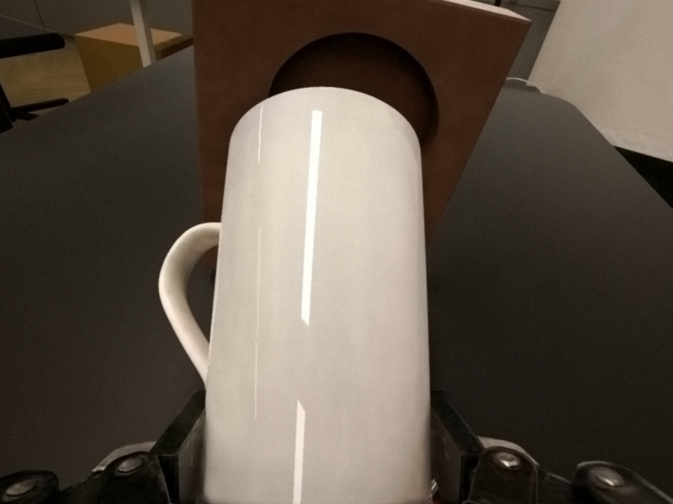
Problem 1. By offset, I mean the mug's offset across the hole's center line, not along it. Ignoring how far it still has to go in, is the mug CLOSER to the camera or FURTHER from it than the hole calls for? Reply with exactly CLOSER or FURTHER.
FURTHER
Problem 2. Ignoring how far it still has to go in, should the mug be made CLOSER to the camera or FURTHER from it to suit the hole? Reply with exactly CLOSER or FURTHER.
CLOSER
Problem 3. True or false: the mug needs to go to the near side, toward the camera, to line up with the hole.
True
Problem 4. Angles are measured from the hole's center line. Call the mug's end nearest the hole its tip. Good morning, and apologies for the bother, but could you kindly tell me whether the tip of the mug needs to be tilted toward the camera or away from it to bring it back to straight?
Away
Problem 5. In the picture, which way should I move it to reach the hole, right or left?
right
